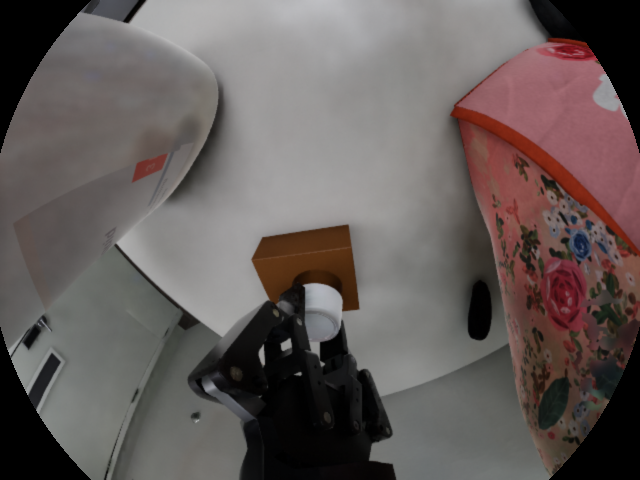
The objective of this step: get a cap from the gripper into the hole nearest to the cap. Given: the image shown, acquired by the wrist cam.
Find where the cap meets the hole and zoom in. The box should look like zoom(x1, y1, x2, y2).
zoom(250, 220, 360, 330)
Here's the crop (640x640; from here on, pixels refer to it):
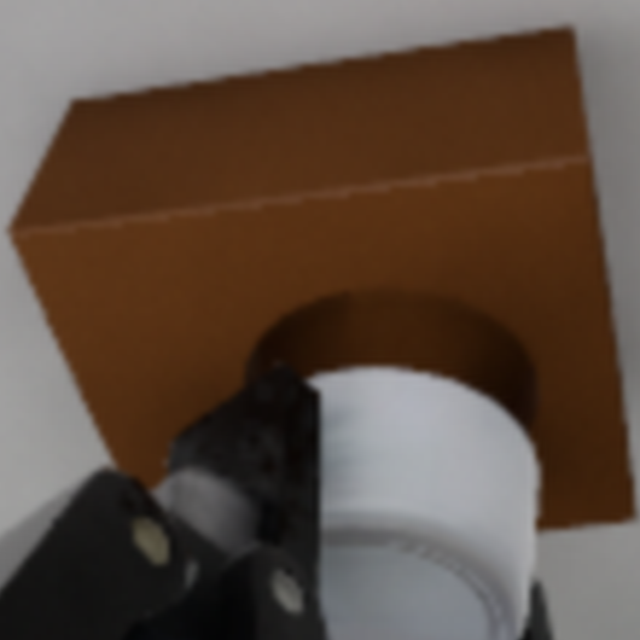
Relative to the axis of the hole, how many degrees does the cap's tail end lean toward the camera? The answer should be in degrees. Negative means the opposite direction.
-1
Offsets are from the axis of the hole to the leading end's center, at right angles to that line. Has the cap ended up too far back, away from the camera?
No
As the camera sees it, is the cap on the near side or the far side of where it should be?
the near side
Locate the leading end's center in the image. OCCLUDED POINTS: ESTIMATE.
[384, 479]
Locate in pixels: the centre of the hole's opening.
[392, 402]
